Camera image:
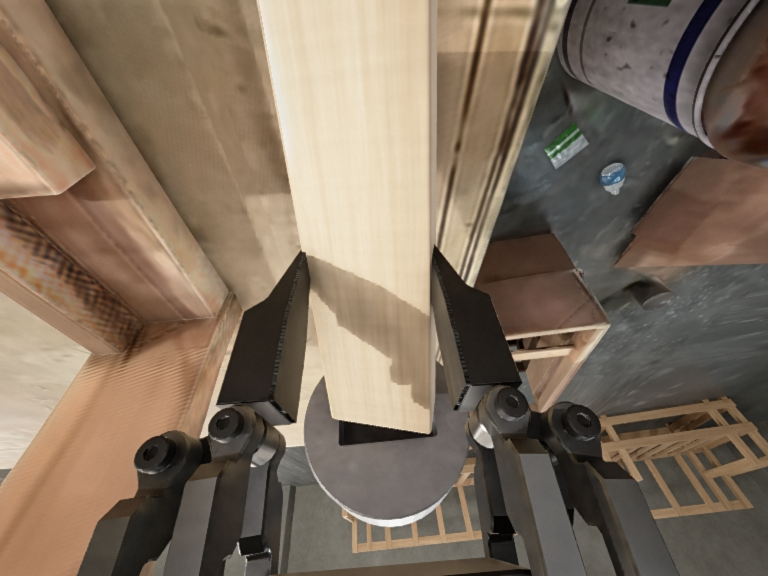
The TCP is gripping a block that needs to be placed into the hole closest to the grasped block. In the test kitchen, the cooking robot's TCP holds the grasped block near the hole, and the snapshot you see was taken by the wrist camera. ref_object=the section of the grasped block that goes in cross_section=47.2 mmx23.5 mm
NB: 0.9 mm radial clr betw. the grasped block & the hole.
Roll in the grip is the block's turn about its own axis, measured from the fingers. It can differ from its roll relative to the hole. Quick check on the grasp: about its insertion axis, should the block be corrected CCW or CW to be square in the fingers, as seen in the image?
CCW
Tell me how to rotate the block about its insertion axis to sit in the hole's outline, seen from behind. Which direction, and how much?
Counterclockwise, 17 degrees
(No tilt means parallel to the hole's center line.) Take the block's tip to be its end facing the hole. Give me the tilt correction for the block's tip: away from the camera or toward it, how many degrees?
Away from the camera, 24°
